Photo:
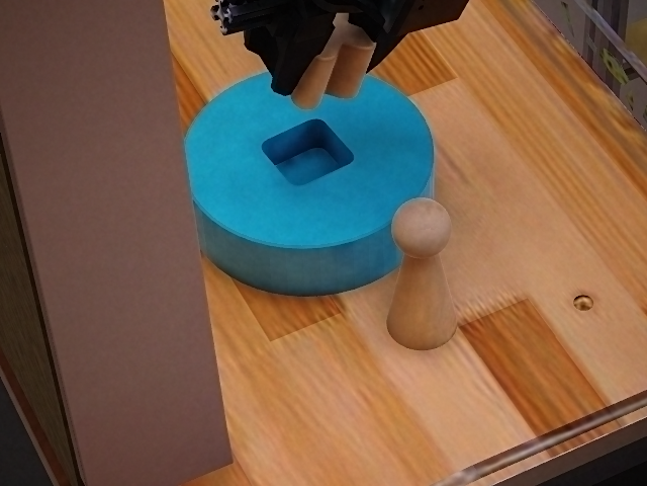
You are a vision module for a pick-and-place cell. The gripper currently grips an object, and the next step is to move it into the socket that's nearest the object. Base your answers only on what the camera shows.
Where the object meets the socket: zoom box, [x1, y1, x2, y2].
[170, 30, 430, 290]
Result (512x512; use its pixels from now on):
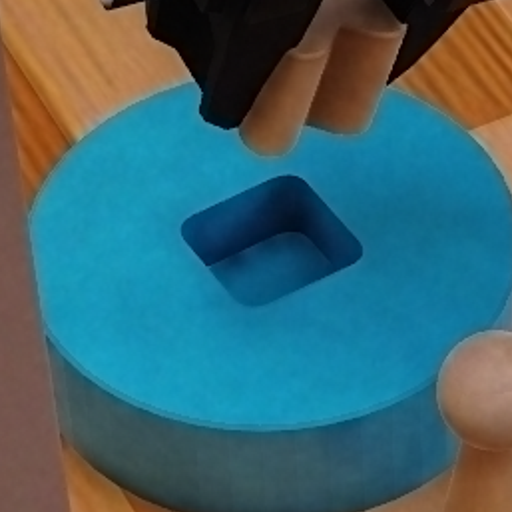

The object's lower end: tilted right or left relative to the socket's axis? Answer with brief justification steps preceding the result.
Lower end at (278, 94)
10 mm back along its center line: (293, 54)
If it were straight, that would be at (276, 52)
The difference has a component of 16.8 px right
At about 5.77 px/mm, that's 16.8 / 5.77 = 2.9 mm
Its back end leans asin(2.9 / 10) = 17° that way, so its lower end points left
So: Left

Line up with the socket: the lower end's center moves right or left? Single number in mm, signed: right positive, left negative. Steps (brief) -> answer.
Lower end at (278, 94), socket at (270, 240)
Gap along the axis ≈ 38.5 mm
Pushed straight in, it lands at (288, 247)
Its miss has a component of 16.6 px right
Scale that way ≈ 5.47 px/mm
Offset = 16.6 / 5.47 = 3.0 mm
So: -3.0

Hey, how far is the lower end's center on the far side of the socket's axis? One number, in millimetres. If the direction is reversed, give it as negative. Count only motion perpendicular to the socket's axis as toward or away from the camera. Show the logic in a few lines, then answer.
Lower end at (278, 94), socket at (270, 240)
Gap along the axis ≈ 38.5 mm
Pushed straight in, it lands at (288, 247)
Its miss has a component of 8.2 px to the near side
Scale that way ≈ 3.97 px/mm
Offset = 8.2 / 3.97 = 2.1 mm
So: -2.1

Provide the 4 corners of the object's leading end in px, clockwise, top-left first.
(178, 60), (298, 27), (378, 128), (258, 164)

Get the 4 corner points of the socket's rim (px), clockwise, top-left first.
(171, 225), (293, 167), (371, 255), (247, 314)

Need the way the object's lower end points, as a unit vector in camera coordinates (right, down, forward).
[-0.25, 0.64, 0.73]
